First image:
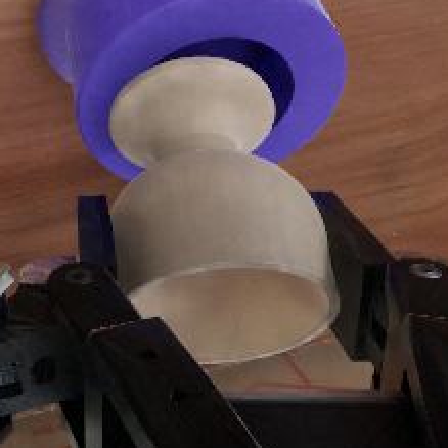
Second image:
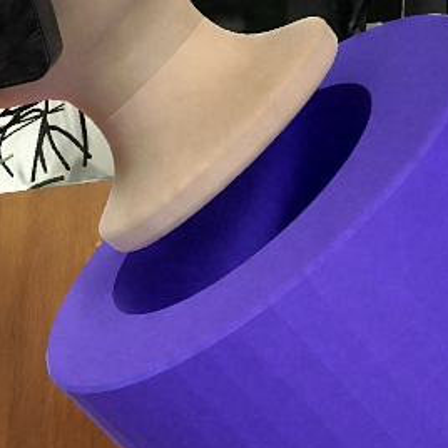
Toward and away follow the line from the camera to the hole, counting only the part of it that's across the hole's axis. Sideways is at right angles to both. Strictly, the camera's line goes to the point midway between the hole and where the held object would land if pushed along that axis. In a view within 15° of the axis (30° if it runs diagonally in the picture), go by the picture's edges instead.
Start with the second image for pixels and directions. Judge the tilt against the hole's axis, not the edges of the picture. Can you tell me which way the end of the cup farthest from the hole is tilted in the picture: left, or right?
Left
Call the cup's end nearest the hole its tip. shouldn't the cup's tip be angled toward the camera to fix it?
no
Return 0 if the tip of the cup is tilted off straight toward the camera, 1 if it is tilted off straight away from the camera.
0
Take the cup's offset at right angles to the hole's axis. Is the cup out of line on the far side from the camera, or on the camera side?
On the far side from the camera, 6 mm.
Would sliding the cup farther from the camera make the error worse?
Yes
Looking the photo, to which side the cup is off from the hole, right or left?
Right
